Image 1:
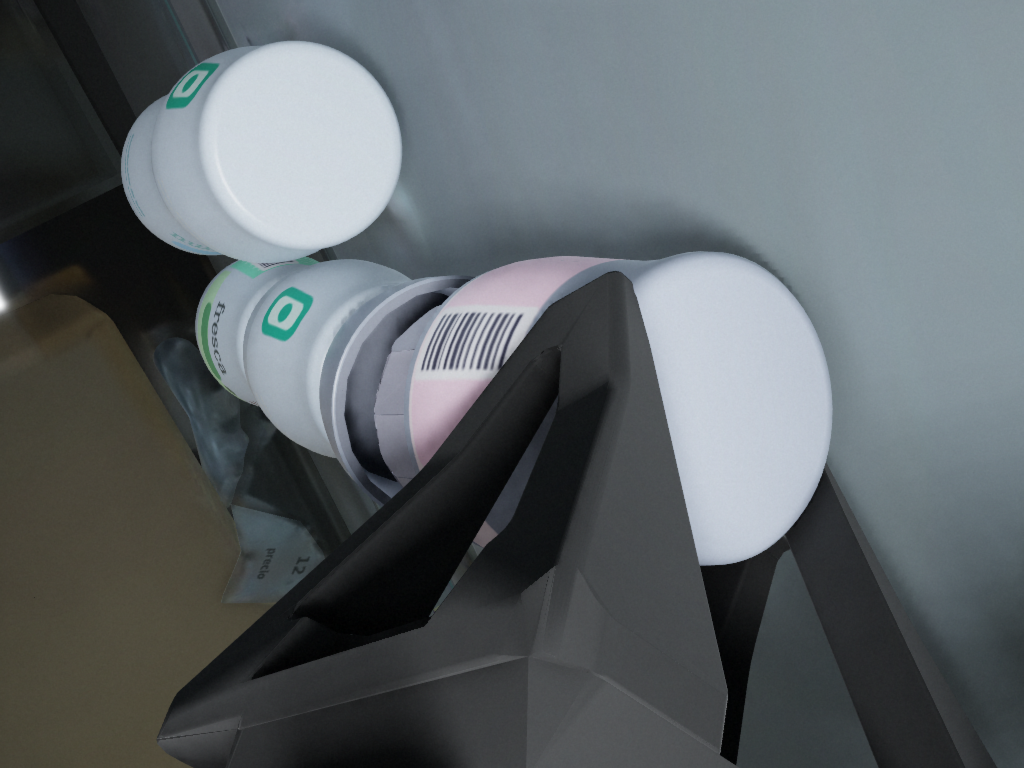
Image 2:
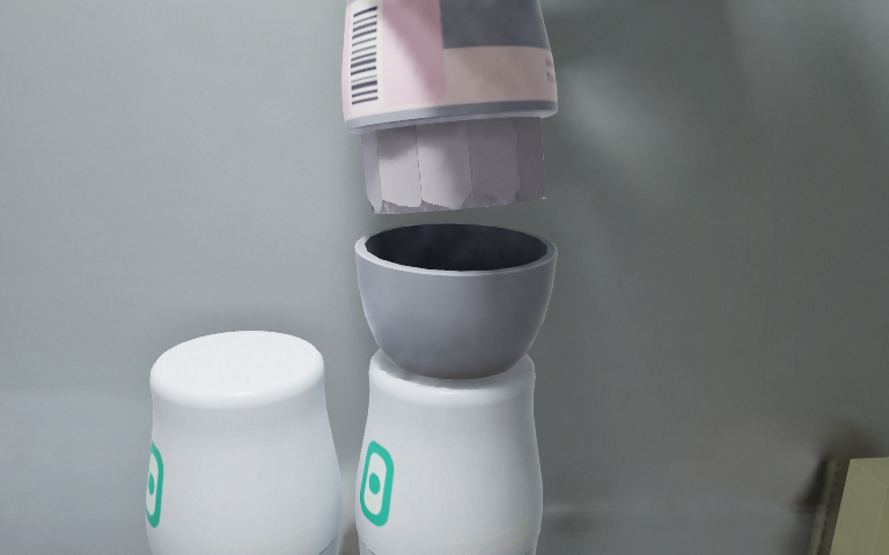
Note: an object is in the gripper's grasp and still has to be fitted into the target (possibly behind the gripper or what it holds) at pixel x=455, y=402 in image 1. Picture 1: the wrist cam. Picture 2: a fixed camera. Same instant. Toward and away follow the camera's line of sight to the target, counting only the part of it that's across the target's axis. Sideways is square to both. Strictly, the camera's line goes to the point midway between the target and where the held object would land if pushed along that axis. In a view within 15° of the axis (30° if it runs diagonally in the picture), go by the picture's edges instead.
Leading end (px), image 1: (476, 411)
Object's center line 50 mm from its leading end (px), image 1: (632, 408)
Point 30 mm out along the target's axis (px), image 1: (517, 426)
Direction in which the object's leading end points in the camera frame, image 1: [-0.54, 0.03, 0.84]
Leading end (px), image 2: (458, 205)
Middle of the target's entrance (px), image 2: (456, 245)
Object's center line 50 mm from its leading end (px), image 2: (441, 8)
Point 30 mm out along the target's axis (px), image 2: (459, 131)
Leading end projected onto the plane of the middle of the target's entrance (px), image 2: (457, 245)
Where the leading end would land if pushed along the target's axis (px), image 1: (456, 403)
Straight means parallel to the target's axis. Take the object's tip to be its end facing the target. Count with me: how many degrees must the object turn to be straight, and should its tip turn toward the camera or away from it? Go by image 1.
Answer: 3 degrees, away from the camera.
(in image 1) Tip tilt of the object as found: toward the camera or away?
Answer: As found, the tip is tilted 3° toward the camera.
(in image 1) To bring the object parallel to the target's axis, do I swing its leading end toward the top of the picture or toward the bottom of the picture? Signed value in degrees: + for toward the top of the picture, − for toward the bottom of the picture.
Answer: 11
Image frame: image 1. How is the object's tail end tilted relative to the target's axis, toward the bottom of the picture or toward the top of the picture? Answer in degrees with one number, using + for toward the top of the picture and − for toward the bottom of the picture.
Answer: 11
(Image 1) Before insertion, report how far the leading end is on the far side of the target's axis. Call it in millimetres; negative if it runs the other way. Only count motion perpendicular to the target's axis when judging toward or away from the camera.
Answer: 0
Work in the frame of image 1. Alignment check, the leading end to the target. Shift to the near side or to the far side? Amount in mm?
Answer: 0 mm
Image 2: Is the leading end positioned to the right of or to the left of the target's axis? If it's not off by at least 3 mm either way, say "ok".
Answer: ok
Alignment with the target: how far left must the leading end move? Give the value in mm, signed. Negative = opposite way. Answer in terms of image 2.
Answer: 0
